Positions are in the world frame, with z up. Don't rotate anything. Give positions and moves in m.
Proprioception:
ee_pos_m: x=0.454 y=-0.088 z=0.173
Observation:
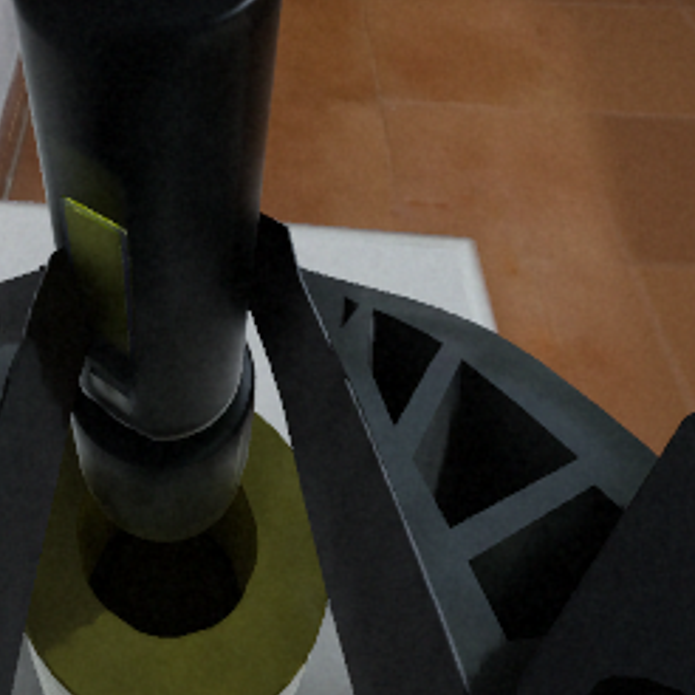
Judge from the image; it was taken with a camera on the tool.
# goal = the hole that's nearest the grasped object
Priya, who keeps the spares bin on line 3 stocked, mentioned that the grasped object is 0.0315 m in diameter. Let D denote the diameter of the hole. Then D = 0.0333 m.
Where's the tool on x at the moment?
0.454
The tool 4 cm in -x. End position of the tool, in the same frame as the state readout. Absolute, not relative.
x=0.414 y=-0.088 z=0.173
